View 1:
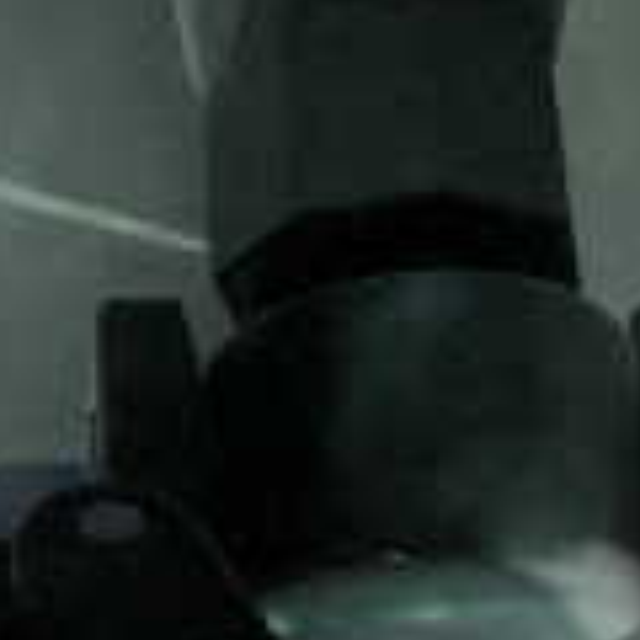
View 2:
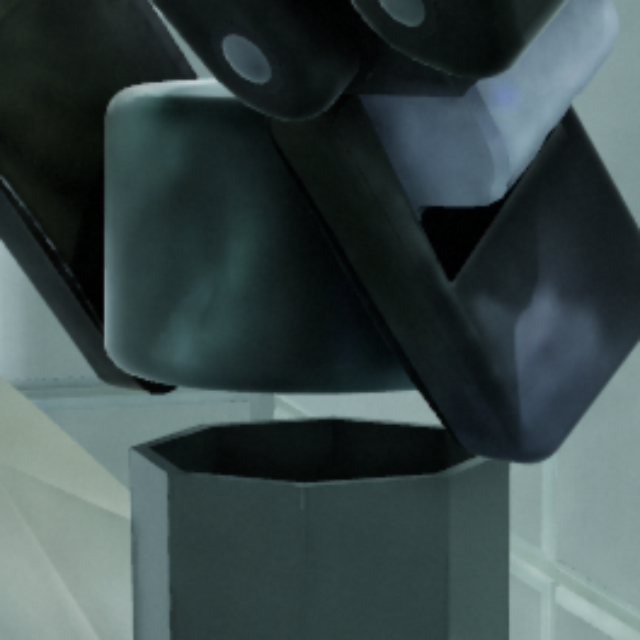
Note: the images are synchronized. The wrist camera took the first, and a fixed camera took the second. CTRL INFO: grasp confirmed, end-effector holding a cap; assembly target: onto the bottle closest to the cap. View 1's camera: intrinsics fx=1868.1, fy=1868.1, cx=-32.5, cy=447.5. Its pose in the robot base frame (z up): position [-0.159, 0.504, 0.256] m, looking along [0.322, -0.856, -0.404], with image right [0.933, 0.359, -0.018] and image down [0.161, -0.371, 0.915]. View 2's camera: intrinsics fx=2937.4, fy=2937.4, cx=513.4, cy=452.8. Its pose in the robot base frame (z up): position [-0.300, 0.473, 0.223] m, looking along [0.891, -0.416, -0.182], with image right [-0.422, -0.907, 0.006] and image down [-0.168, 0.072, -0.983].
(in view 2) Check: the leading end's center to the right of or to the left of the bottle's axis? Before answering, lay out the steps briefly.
Leading end at [324, 367], bottle at [318, 447]
Gap along the axis ≈ 6.6 mm
Pushed straight on, it lands at [325, 444]
Its miss has a component of 7.4 px to the right
Scale that way ≈ 12.01 px/mm
Offset = 7.4 / 12.01 = 0.6 mm
=> Right

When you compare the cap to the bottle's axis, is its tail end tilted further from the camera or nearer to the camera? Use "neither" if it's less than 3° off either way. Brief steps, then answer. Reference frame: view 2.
If it were straight, the cap would be seen about 81° from end-on
It's seen about 82° from end-on
Its tail end leans 82 - 81 = 1° further from the camera, so its leading end points nearer to the camera
=> neither

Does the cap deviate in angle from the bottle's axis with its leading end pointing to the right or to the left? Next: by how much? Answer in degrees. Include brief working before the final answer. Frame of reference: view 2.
Leading end at [324, 367]
10 mm back along its center line: [325, 247]
If it were straight, that would be at [324, 247]
The difference has a component of 1.3 px to the right
At about 12.12 px/mm, that's 1.3 / 12.12 = 0.1 mm
Its tail end leans asin(0.1 / 10) = 1° that way, so its leading end points to the left
=> Left, 1°
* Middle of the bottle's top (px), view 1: [399, 286]
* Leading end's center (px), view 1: [409, 363]
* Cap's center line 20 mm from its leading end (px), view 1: [428, 589]
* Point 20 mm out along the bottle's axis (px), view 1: [417, 505]
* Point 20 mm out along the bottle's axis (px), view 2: [316, 207]
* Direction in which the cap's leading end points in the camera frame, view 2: [-0.02, 0.99, 0.17]
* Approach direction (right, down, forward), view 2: [-0.01, 0.98, 0.18]
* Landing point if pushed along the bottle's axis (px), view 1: [403, 295]

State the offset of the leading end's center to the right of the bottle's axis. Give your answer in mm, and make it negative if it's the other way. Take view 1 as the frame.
0.3
